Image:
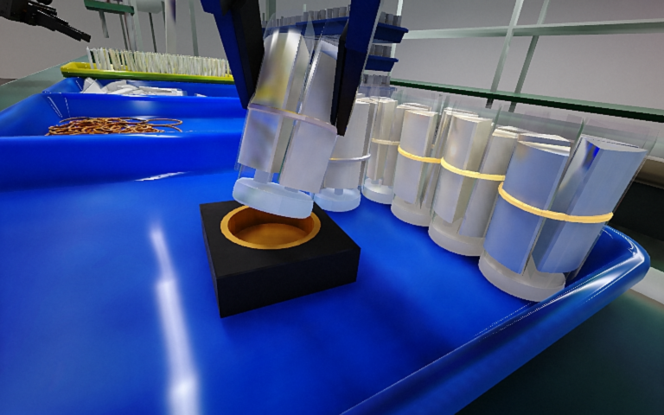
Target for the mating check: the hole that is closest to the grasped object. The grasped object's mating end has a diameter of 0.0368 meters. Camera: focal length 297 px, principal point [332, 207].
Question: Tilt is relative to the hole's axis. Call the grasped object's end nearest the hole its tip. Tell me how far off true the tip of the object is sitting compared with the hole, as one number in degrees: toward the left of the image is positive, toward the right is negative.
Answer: 15°

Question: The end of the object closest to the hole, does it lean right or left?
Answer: It leans left.

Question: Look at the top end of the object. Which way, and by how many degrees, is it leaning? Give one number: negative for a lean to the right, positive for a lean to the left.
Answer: -15°

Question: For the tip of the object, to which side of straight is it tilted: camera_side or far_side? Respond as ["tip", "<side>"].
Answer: ["tip", "camera_side"]
